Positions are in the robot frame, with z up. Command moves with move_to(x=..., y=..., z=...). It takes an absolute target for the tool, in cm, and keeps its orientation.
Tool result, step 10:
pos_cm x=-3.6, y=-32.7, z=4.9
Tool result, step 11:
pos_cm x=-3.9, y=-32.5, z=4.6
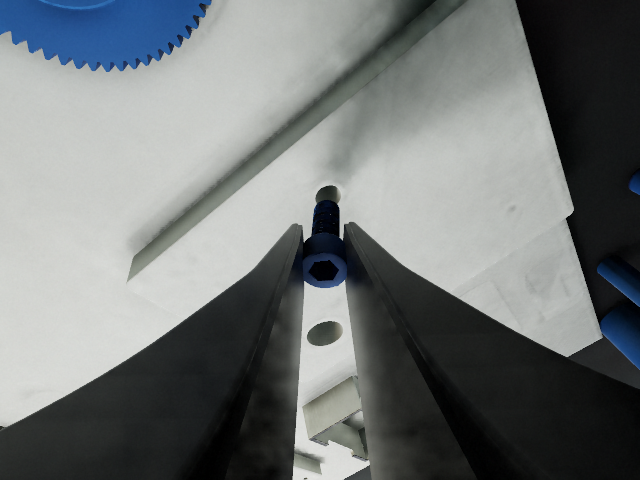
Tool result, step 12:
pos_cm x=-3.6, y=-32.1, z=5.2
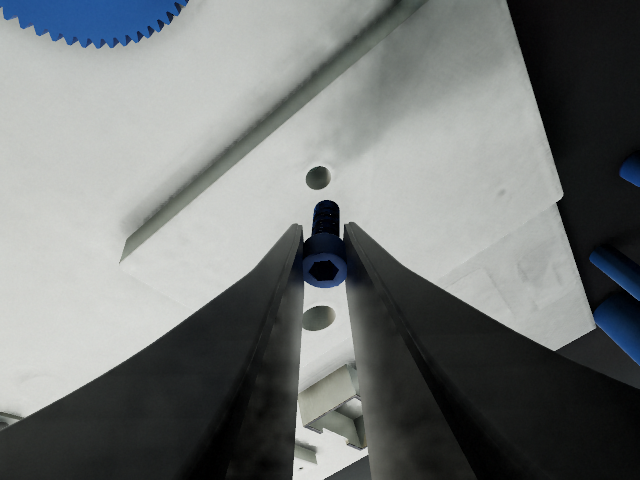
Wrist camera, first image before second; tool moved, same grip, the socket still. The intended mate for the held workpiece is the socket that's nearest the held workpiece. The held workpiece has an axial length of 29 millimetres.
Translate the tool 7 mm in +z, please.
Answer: move_to(x=-3.6, y=-32.1, z=5.9)
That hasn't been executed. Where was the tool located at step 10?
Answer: x=-3.6, y=-32.7, z=4.9
